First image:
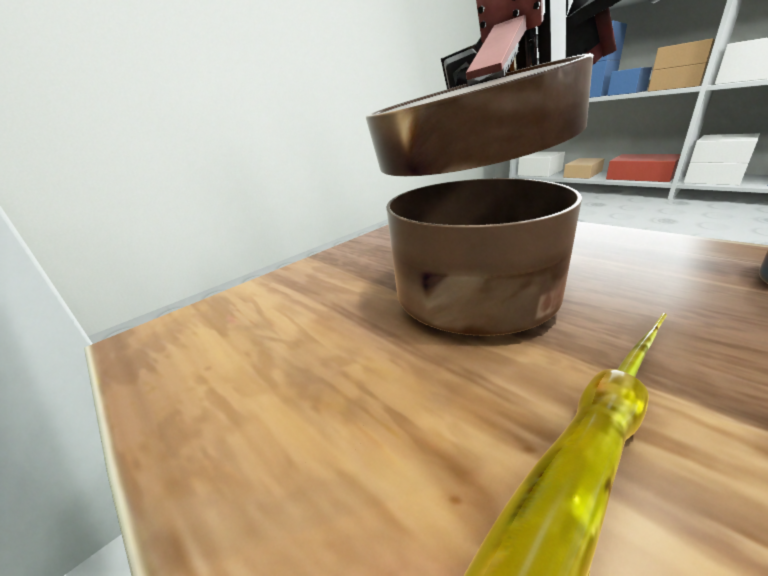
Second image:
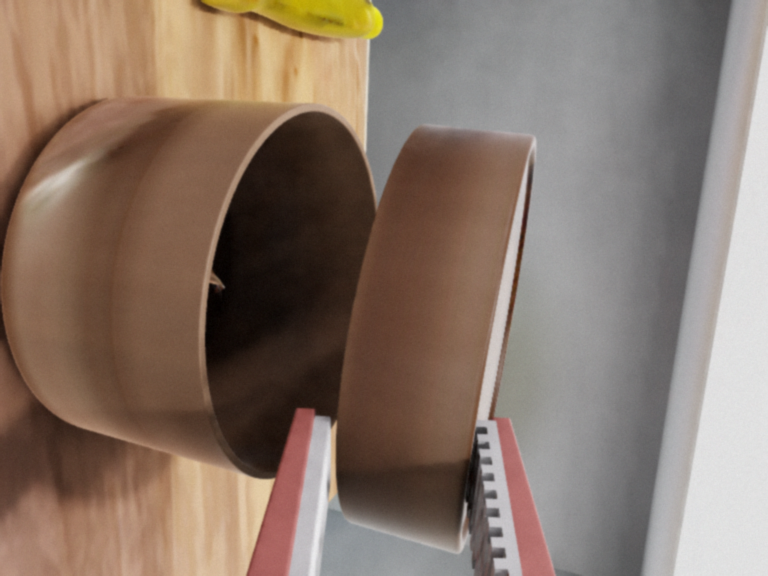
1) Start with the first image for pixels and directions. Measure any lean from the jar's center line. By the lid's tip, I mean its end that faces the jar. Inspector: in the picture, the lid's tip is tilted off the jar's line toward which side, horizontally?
Right

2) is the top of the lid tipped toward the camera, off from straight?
yes

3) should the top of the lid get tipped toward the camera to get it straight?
no

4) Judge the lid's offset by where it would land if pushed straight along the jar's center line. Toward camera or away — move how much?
3 mm toward the camera.

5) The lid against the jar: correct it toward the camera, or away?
toward the camera

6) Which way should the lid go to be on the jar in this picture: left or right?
right
